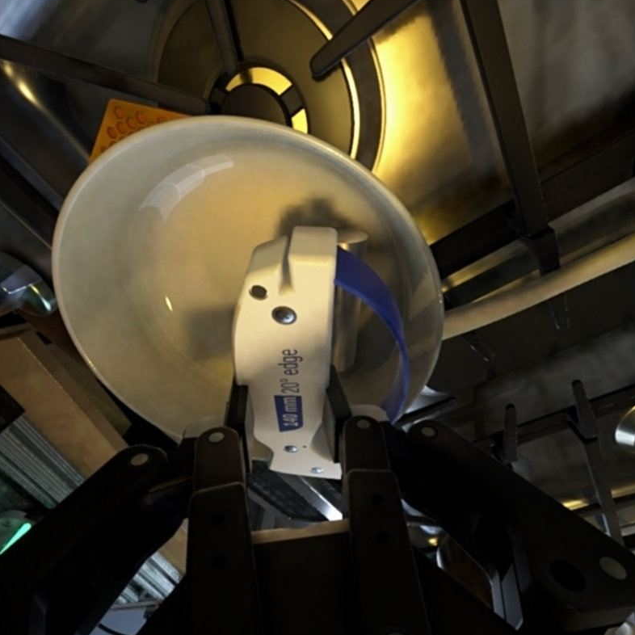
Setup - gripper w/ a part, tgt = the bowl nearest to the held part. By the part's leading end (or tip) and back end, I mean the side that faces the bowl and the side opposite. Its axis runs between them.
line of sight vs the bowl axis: 35.2°
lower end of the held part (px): (323, 380)

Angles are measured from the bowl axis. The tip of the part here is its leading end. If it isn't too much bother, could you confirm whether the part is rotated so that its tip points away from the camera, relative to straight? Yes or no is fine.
No

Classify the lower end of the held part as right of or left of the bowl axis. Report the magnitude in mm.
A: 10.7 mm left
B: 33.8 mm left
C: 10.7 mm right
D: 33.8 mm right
D

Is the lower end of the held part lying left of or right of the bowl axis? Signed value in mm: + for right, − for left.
33.8
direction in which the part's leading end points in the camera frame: [0.03, -0.78, 0.63]
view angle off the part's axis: 53.1°
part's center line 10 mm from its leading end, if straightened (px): (322, 395)
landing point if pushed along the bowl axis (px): (325, 354)
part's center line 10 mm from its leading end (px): (322, 399)
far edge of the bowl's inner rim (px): (240, 456)
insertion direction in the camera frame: [0.01, -0.60, 0.80]
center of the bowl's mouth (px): (255, 344)
